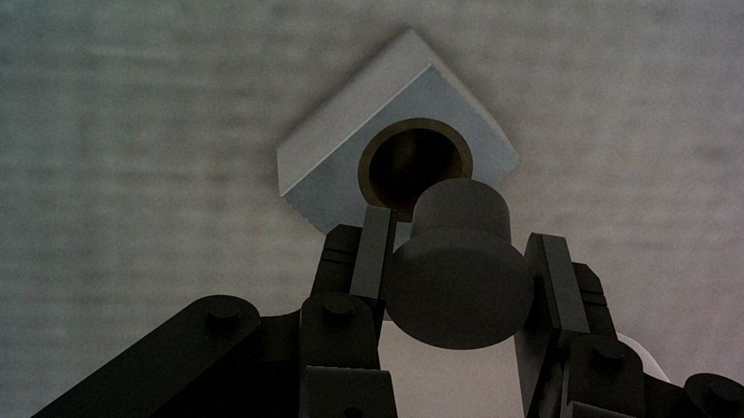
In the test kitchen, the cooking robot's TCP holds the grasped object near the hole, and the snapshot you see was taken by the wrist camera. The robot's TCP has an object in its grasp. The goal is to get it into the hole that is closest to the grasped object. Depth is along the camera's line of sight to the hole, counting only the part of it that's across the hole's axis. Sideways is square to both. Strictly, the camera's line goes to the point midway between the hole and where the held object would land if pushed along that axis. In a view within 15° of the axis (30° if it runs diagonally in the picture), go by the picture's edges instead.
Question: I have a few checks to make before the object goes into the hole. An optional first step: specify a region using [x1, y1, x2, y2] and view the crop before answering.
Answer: [280, 80, 600, 400]
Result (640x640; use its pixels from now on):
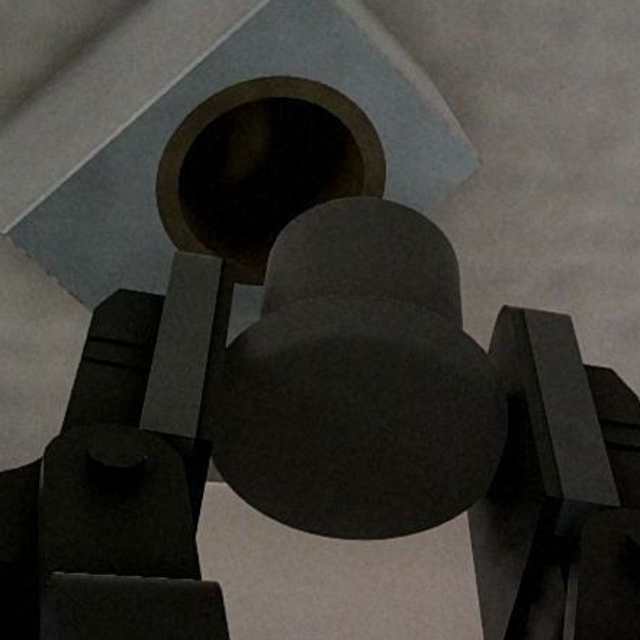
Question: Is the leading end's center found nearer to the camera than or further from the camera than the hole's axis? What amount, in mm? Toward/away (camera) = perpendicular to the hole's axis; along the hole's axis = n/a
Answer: 3.0 mm further
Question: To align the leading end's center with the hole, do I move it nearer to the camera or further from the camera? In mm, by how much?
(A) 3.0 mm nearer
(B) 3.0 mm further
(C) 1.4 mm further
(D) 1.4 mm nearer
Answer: A
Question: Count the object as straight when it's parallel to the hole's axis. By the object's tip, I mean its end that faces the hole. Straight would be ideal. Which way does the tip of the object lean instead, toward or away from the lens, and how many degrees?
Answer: Toward the lens, 6.1°
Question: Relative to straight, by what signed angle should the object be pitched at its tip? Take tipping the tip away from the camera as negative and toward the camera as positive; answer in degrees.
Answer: -6.1°
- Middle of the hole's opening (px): (271, 184)
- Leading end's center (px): (363, 266)
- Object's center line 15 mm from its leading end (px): (358, 357)
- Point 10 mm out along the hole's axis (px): (285, 221)
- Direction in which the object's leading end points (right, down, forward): [0.11, -0.64, 0.76]
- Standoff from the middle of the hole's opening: 20.8 mm
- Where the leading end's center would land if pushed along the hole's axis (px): (327, 184)
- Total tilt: 17.5 deg
